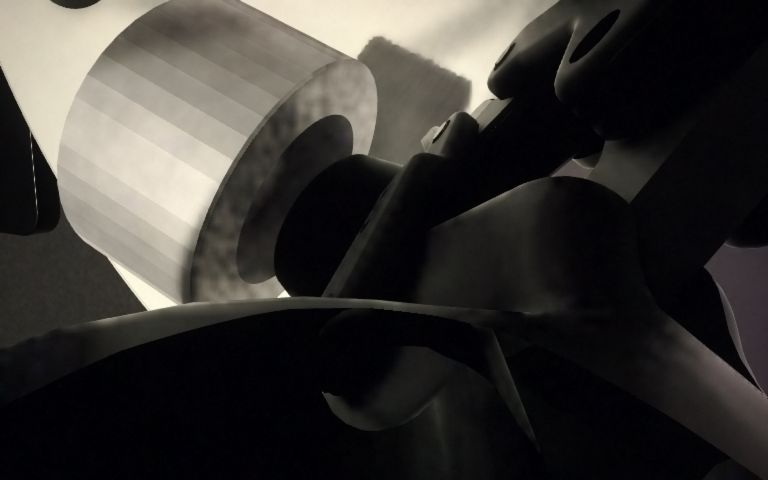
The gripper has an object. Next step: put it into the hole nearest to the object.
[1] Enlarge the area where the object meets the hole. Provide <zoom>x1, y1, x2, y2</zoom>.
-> <zoom>190, 90, 500, 400</zoom>
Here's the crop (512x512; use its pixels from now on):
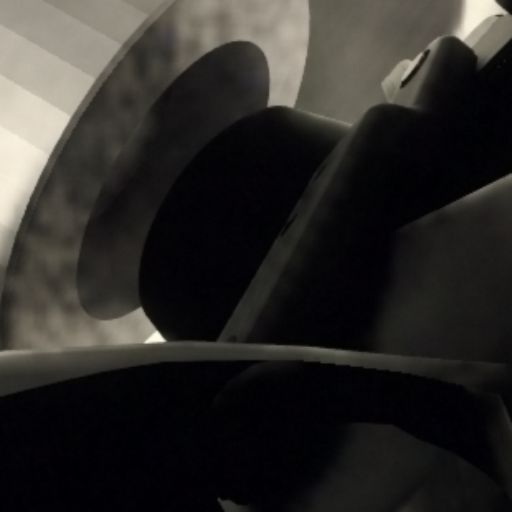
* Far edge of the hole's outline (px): [225, 210]

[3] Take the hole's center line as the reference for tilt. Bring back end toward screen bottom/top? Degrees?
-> Toward screen top, 3°
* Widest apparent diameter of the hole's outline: 317 px
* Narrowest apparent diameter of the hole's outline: 120 px

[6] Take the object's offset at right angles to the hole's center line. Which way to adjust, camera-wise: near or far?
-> Near.

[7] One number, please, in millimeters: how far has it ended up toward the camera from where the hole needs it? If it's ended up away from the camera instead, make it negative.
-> -3.4 mm
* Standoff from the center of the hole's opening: 9.8 mm
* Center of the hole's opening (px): [183, 185]
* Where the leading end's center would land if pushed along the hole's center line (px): [186, 193]
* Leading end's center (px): [230, 219]

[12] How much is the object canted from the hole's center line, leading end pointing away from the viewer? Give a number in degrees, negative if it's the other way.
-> 11
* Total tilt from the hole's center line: 11°
